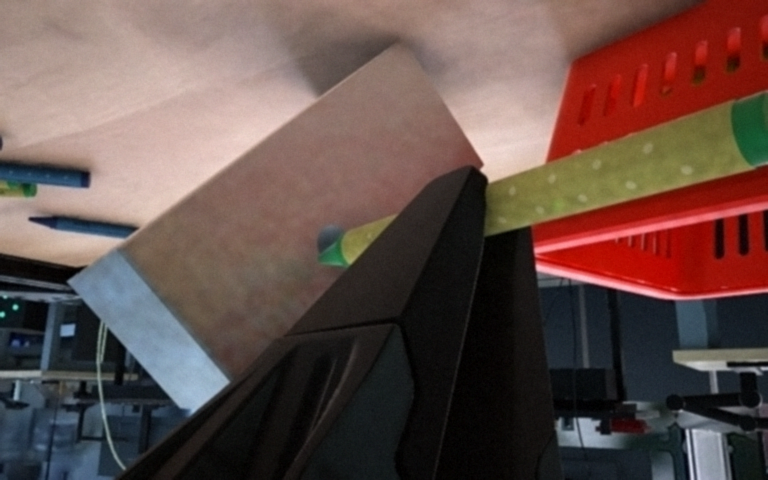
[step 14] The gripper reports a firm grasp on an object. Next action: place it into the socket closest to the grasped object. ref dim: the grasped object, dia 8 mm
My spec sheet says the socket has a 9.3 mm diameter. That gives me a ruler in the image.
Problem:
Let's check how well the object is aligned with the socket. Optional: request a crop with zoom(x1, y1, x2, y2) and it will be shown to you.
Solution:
zoom(220, 190, 360, 330)
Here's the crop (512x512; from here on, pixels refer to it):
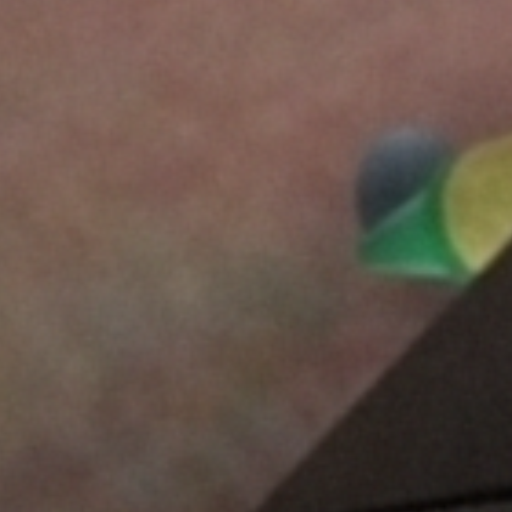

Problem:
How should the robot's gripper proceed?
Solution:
Shift the object 0.21 cm toward the top of the picture and 0.70 cm further from the camera. Then push it straight in.

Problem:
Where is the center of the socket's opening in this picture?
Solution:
(418, 201)

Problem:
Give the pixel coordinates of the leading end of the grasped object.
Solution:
(369, 253)

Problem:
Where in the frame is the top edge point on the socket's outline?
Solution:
(395, 131)

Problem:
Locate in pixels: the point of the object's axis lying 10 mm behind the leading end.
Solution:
(462, 225)

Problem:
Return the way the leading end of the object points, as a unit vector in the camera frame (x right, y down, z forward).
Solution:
[-0.61, 0.18, 0.77]

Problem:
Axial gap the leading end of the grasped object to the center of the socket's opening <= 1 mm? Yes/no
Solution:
No

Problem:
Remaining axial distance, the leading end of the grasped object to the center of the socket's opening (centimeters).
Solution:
0.36 cm

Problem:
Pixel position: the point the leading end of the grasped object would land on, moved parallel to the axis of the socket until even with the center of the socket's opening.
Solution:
(339, 262)

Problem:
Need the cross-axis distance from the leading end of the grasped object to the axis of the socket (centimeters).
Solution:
0.73
